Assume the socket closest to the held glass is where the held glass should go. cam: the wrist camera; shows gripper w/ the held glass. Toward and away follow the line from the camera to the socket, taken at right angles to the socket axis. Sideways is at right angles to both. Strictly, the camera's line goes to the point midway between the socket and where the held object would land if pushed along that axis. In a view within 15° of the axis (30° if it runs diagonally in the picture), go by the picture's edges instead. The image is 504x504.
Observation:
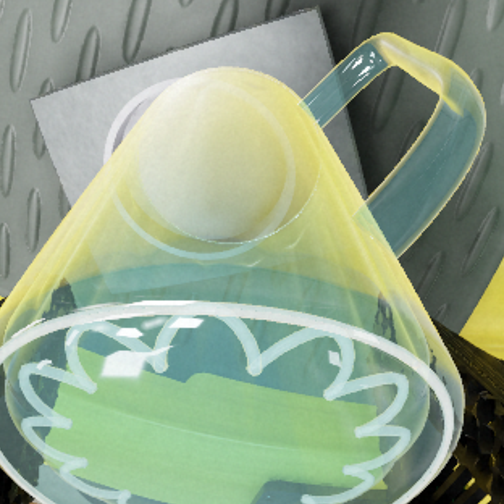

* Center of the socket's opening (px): [196, 175]
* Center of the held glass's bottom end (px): [228, 162]
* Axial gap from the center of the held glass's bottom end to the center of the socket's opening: 7.4 mm
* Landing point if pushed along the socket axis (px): [230, 156]
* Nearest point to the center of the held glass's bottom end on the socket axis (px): [192, 181]

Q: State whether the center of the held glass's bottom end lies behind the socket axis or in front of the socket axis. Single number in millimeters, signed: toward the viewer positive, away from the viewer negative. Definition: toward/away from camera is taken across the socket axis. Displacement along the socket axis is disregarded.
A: 14.2

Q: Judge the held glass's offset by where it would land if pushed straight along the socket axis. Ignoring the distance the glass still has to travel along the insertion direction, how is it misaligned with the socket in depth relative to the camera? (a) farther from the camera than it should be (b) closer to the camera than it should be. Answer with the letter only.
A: b

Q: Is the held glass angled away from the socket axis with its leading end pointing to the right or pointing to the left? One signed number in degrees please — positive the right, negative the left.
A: -5

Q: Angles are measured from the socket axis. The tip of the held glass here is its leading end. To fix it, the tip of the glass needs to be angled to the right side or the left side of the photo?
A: It needs to be angled to the right side.
